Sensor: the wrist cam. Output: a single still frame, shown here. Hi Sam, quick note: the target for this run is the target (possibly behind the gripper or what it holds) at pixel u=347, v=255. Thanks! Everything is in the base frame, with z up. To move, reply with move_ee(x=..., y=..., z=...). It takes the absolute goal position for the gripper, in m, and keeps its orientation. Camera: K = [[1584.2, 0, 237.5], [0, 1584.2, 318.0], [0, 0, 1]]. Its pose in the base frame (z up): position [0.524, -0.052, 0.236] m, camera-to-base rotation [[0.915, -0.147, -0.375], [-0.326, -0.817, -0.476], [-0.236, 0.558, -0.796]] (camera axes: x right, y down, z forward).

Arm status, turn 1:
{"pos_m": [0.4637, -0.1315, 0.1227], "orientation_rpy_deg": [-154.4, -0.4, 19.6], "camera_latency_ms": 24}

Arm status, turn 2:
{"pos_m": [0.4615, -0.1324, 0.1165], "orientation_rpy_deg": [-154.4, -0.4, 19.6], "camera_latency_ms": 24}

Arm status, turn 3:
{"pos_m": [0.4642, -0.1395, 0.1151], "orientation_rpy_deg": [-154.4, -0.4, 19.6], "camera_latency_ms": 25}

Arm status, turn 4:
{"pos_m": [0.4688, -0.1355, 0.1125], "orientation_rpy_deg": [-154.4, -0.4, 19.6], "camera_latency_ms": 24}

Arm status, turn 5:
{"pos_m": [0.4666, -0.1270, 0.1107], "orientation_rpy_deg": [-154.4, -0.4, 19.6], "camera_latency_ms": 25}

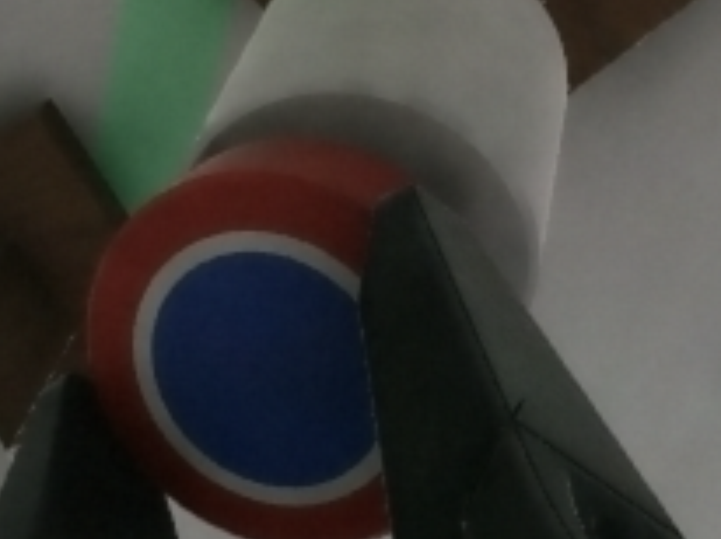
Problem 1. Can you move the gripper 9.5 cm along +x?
move_ee(x=0.5616, y=-0.1270, z=0.1107)
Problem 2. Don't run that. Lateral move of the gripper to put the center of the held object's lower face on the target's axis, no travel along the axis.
move_ee(x=0.4701, y=-0.1237, z=0.1107)
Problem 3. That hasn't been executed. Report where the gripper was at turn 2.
[0.4615, -0.1324, 0.1165]
